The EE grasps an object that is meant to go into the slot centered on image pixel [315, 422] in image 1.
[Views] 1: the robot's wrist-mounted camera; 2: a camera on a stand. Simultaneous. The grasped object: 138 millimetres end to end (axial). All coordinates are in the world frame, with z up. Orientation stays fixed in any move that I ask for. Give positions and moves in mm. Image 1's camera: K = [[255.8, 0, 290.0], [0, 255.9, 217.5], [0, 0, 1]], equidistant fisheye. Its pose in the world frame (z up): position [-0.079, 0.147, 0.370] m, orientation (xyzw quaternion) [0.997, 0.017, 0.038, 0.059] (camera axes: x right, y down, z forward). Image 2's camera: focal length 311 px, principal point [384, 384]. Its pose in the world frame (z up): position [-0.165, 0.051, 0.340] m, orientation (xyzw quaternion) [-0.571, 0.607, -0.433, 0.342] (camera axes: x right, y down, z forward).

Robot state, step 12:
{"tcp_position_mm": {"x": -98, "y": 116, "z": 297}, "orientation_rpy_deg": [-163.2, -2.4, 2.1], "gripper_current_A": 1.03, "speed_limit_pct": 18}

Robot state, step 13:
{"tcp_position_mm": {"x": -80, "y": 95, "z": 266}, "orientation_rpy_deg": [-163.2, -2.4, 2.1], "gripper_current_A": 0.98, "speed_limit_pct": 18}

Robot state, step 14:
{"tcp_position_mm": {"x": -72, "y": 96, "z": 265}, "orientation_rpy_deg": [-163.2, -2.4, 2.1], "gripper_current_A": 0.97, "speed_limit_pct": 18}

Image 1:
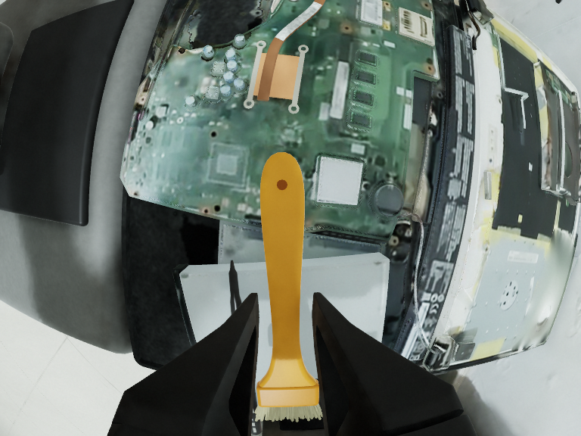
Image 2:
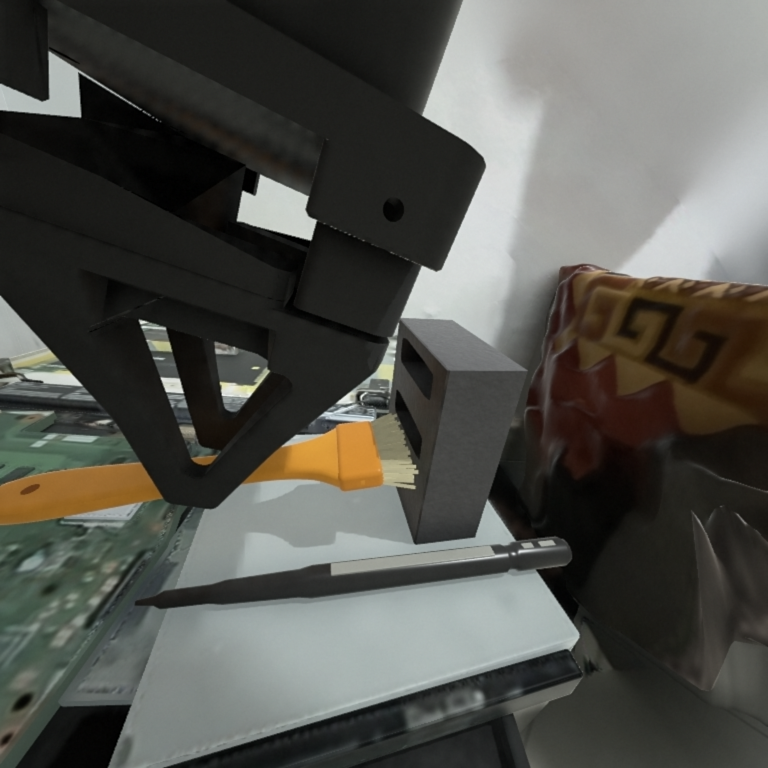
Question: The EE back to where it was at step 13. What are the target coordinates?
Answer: {"x": -80, "y": 95, "z": 266}

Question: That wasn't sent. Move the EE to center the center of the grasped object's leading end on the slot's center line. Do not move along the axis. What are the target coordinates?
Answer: {"x": -58, "y": 97, "z": 268}
